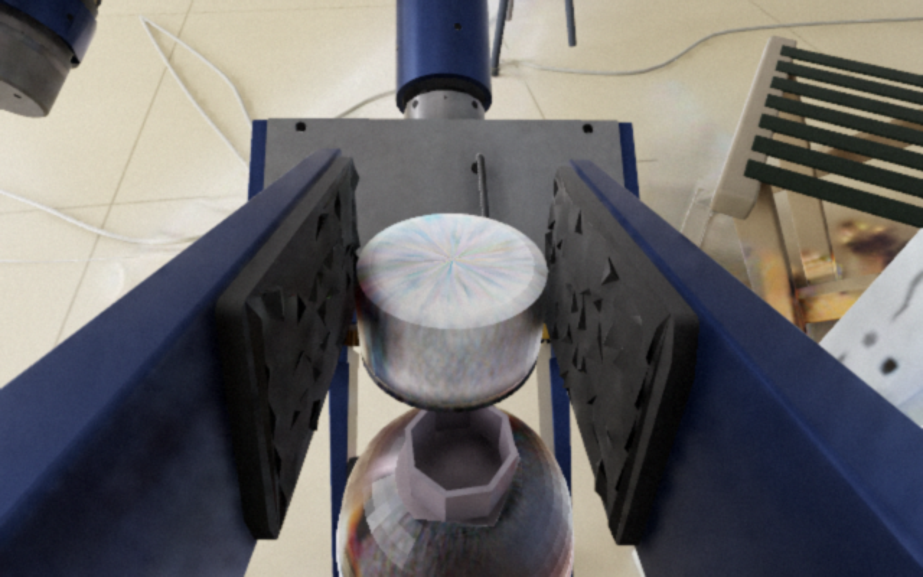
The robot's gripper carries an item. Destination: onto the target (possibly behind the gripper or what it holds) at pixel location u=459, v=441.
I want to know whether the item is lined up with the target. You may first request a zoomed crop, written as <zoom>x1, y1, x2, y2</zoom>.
<zoom>230, 207, 600, 577</zoom>
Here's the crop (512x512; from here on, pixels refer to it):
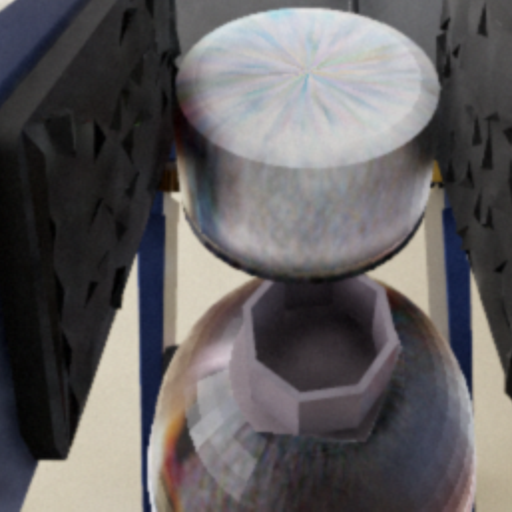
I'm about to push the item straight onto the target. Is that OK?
No. Tilt the item's tail end 8 degrees to the near side, pivoting on its bottom. Shift the item 2.8 mm right. Then push it straight on.
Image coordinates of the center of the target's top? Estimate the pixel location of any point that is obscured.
(318, 323)
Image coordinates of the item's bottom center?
(304, 185)
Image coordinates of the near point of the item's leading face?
(299, 284)
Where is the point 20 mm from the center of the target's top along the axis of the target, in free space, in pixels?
(322, 260)
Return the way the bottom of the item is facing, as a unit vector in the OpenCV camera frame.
[-0.03, 0.77, 0.63]
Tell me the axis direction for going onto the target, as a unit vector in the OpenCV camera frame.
[-0.03, 0.67, 0.74]
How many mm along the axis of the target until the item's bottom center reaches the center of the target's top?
37.1 mm
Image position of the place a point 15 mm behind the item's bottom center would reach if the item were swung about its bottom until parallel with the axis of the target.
(306, 107)
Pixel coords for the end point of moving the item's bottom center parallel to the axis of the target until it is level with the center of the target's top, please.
(301, 318)
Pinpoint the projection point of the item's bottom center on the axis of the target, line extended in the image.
(325, 191)
